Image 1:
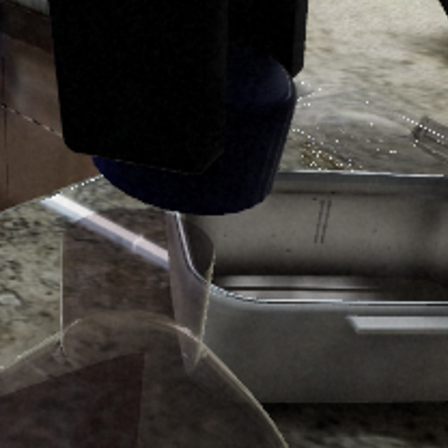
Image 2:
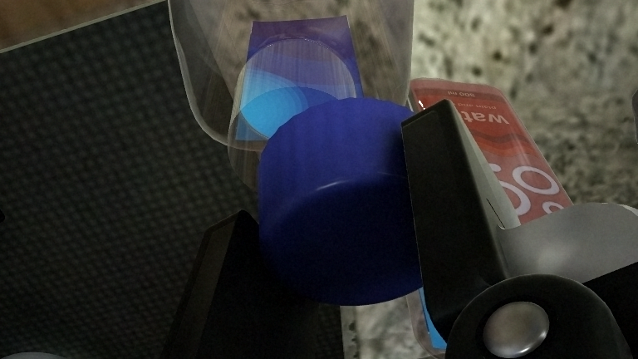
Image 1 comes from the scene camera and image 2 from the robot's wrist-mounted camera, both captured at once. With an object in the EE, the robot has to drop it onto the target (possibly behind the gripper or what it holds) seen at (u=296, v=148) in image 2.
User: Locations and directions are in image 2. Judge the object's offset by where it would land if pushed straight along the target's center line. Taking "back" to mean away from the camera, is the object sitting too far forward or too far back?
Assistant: too far forward
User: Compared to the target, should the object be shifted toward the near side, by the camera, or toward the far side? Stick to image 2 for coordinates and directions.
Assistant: Toward the far side, 2.5 mm.
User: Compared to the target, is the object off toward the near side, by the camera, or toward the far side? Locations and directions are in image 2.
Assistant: Toward the near side, 2.5 mm.
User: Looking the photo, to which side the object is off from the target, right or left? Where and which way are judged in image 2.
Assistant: Right
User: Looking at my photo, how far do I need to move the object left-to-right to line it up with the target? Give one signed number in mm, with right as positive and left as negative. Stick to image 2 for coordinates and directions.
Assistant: -9.3 mm
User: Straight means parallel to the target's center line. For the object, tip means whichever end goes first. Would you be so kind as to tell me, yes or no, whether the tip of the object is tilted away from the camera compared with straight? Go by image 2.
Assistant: No
